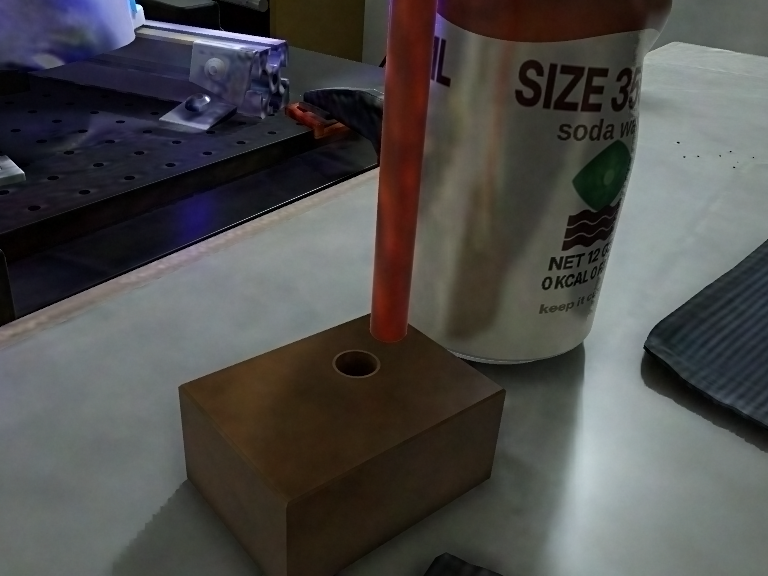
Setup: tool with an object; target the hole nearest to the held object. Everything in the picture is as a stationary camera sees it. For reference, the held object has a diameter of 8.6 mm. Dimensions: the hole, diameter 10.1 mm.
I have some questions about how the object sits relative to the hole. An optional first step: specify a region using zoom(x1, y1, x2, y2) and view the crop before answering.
zoom(320, 220, 480, 380)
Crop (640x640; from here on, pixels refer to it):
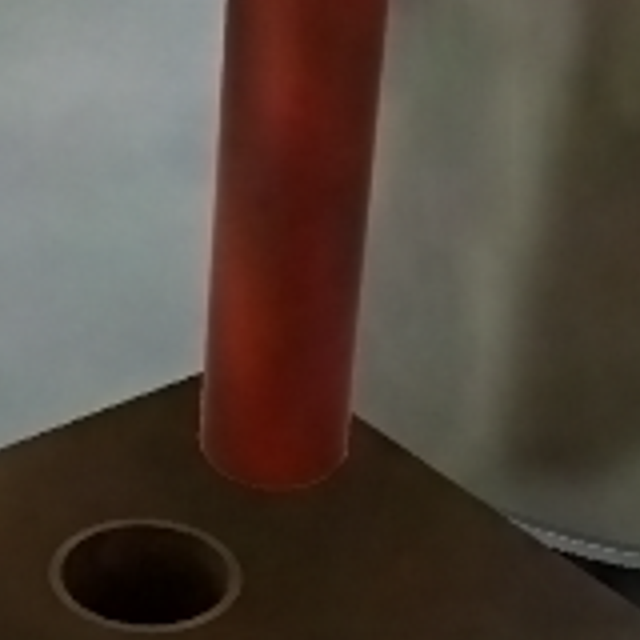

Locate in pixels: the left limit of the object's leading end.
(198, 444)

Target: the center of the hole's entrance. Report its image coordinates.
(145, 574)

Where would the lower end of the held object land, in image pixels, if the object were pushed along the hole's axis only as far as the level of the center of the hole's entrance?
(263, 572)

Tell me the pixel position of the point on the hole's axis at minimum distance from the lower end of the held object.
(152, 449)

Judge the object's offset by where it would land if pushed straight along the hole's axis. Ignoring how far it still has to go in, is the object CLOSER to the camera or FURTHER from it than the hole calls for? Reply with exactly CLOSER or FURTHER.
FURTHER

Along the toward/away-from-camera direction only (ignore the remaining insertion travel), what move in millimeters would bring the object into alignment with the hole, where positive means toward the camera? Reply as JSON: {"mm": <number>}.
{"mm": 0.9}

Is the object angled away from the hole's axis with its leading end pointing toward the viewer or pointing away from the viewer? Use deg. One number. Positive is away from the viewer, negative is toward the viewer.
2

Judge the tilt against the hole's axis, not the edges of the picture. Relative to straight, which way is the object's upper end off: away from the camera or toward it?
Its upper end is off toward the camera.

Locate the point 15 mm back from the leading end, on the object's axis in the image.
(290, 226)

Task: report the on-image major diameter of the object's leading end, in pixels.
148

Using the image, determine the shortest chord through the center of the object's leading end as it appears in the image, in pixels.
84

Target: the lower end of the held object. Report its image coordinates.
(272, 448)

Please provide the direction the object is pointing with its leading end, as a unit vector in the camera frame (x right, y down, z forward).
[-0.06, 0.85, 0.52]
